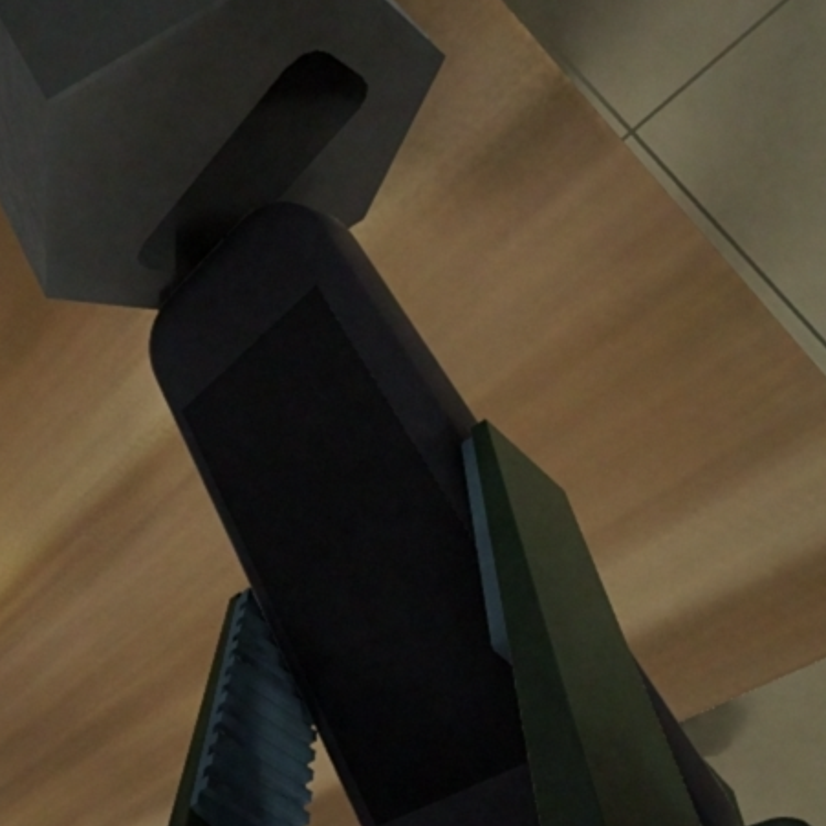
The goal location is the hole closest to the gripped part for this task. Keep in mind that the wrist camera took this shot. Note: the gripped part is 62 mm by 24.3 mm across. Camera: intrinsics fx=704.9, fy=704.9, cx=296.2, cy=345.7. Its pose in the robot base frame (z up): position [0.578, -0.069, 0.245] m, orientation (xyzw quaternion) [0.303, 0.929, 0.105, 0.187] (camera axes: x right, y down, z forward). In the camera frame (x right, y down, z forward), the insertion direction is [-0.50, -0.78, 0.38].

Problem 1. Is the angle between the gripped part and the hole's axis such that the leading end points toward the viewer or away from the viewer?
away
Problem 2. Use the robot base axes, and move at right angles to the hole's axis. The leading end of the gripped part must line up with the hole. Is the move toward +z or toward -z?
+z
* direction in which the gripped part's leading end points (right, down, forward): [-0.45, -0.79, 0.40]
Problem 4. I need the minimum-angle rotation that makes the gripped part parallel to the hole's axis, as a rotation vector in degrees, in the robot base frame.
[-2, -1, 2]
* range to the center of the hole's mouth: 17.1 cm
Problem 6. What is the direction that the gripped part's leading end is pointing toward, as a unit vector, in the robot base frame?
[0.09, -0.87, -0.48]
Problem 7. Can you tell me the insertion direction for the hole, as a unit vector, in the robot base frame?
[0.12, -0.89, -0.44]
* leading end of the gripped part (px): (226, 263)
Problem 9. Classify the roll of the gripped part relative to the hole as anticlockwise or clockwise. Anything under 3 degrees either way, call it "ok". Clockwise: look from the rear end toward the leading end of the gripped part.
ok
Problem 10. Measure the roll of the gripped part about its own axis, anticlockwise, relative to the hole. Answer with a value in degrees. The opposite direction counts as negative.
-0.7
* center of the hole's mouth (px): (250, 177)
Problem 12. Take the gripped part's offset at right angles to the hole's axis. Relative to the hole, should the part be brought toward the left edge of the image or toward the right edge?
It should be brought toward the right edge.
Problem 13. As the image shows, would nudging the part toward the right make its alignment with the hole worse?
No
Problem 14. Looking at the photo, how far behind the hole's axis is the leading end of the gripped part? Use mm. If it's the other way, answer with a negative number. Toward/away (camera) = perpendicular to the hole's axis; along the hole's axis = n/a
20.2
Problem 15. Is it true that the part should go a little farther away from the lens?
No
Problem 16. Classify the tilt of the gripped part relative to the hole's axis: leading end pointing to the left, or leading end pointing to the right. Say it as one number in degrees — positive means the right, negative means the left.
2.7
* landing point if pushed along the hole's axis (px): (219, 253)
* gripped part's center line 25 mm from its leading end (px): (267, 338)
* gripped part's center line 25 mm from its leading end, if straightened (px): (272, 337)
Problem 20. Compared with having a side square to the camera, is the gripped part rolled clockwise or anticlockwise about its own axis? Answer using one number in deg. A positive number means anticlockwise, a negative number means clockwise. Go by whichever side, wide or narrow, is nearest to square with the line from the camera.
29.9
